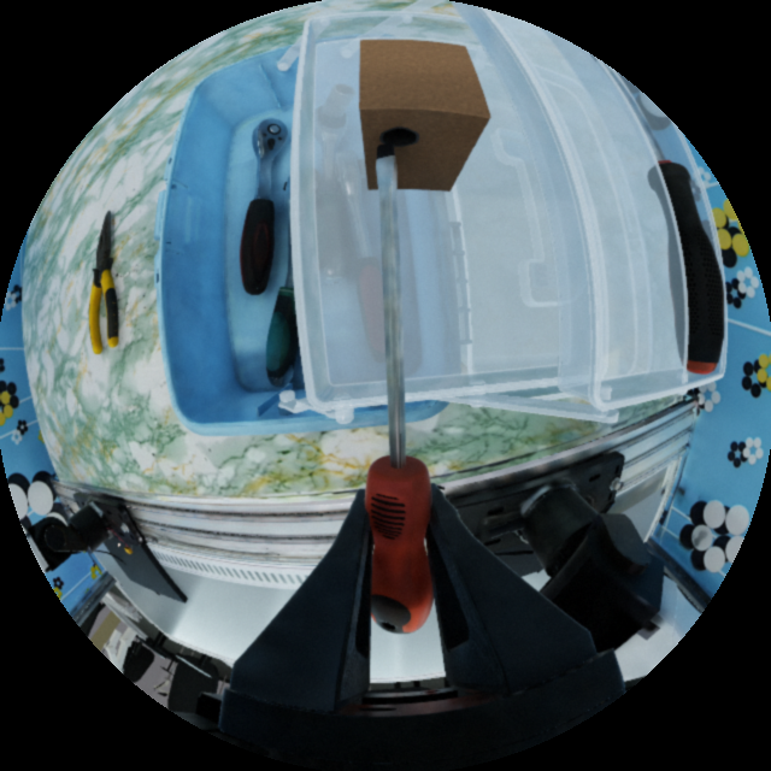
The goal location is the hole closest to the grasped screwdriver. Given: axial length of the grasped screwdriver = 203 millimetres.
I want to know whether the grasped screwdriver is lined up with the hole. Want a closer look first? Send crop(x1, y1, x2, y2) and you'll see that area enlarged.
crop(320, 100, 450, 230)
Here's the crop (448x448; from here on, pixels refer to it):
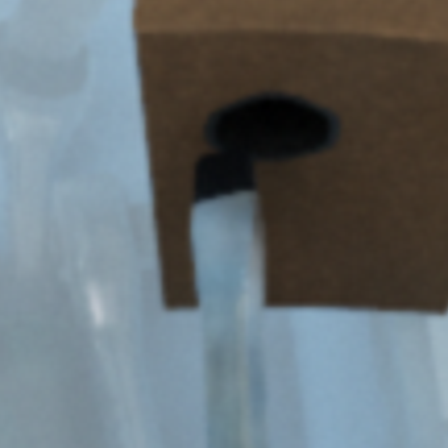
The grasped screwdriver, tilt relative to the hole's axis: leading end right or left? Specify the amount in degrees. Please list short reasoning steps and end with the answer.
Leading end at (223, 152)
20 mm back along its center line: (233, 330)
If it were straight, that would be at (231, 328)
The difference has a component of 1.9 px right
At about 12.19 px/mm, that's 1.9 / 12.19 = 0.2 mm
Its back end leans asin(0.2 / 20) = 1° that way, so its leading end points left
=> Left, 1 deg
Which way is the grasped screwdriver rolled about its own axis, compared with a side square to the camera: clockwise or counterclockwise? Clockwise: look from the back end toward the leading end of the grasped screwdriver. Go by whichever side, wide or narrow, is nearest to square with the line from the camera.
Counterclockwise
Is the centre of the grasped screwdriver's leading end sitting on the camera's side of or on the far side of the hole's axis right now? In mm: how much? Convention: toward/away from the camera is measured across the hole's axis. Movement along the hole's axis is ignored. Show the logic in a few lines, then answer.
Leading end at (223, 152), hole at (272, 130)
Gap along the axis ≈ 2.7 mm
Pushed straight in, it lands at (222, 132)
Its miss has a component of 0.1 px away from the camera
Scale that way ≈ 6.27 px/mm
Offset = 0.1 / 6.27 = 0.0 mm
=> 0.0 mm
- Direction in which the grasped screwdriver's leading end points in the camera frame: [-0.04, -0.97, -0.23]
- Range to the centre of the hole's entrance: 9.5 cm
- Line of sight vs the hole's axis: 50 deg
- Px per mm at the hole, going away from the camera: 6.3
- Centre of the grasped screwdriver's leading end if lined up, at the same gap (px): (274, 150)
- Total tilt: 1 deg
